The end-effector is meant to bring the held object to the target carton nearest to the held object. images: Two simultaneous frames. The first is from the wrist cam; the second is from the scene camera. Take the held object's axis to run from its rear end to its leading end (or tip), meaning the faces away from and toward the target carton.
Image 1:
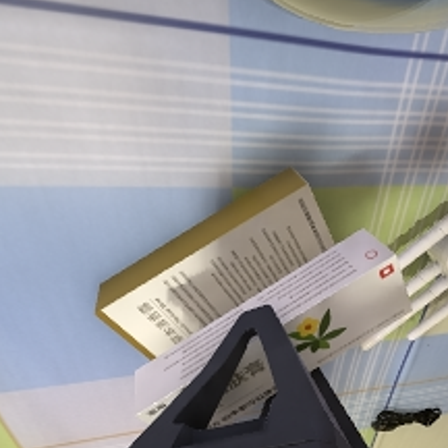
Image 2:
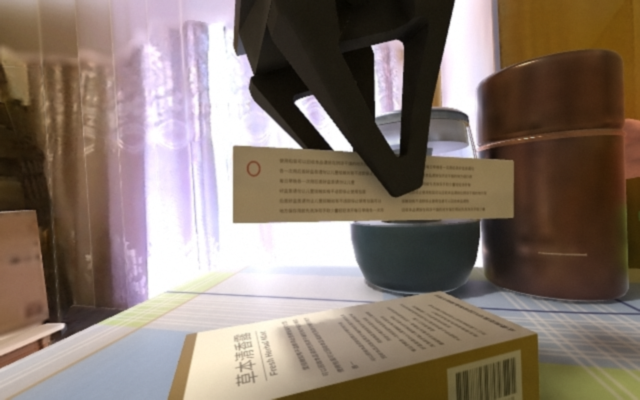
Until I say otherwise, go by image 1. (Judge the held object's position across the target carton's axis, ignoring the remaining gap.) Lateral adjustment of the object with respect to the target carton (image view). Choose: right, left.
Left
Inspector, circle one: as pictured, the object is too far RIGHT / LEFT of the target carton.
Right
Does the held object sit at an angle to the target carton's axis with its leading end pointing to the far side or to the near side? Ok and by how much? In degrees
1° to the far side
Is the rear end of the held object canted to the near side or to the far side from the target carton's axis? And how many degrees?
1° to the near side
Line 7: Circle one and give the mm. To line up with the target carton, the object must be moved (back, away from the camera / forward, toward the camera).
Back, away from the camera, 6.7 mm
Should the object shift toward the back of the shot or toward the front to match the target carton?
Toward the back
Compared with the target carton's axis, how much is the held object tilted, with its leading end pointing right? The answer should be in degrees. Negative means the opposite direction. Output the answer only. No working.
-3
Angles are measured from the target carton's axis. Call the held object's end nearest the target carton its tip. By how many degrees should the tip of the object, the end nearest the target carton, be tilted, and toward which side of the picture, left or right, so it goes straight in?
3° to the right
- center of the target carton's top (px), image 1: (225, 287)
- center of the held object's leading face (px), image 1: (263, 324)
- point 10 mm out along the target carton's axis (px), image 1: (227, 296)
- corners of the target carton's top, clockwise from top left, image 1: (92, 314), (308, 182), (343, 263), (159, 369)
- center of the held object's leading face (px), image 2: (374, 217)
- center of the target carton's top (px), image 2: (352, 333)
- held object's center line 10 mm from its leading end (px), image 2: (374, 196)
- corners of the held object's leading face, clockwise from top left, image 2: (231, 217), (457, 214), (514, 218), (232, 223)
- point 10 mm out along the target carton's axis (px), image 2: (351, 311)
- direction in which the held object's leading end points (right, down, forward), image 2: [0.00, 1.00, 0.00]
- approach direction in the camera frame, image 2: [0.05, 1.00, 0.02]
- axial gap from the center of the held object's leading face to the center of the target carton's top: 49.8 mm
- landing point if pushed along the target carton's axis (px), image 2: (379, 324)
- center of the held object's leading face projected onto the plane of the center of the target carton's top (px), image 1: (243, 271)
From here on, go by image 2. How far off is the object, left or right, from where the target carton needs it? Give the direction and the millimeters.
12.3 mm right
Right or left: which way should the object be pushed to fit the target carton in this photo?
It should be pushed to the left.
